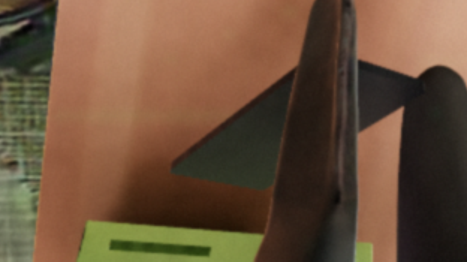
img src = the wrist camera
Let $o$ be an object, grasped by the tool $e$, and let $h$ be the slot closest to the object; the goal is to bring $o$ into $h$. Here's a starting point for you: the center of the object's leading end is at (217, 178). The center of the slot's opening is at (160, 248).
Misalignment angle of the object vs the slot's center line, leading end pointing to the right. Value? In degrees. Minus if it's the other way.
-17
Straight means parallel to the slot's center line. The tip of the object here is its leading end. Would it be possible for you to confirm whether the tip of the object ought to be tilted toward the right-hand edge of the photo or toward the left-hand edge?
It ought to be tilted toward the right-hand edge.
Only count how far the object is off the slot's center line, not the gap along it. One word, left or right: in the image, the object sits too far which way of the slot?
right
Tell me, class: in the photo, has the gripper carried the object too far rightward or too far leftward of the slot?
It has carried it too far rightward.
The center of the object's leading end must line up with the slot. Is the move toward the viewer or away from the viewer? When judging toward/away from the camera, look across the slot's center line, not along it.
Toward
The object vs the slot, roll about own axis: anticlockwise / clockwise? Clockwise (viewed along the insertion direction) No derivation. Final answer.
Anticlockwise
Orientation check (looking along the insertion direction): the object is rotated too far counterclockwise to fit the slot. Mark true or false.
True
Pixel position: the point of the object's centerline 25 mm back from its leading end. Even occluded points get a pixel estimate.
(268, 144)
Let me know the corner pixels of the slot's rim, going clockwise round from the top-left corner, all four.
(110, 239), (211, 246), (209, 256), (108, 249)
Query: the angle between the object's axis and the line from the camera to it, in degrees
31°
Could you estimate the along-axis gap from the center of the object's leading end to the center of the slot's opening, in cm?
3.62 cm
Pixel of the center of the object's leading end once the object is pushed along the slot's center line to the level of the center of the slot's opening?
(195, 227)
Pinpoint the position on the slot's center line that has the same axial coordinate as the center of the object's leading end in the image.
(178, 200)
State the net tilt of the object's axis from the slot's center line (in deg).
17°
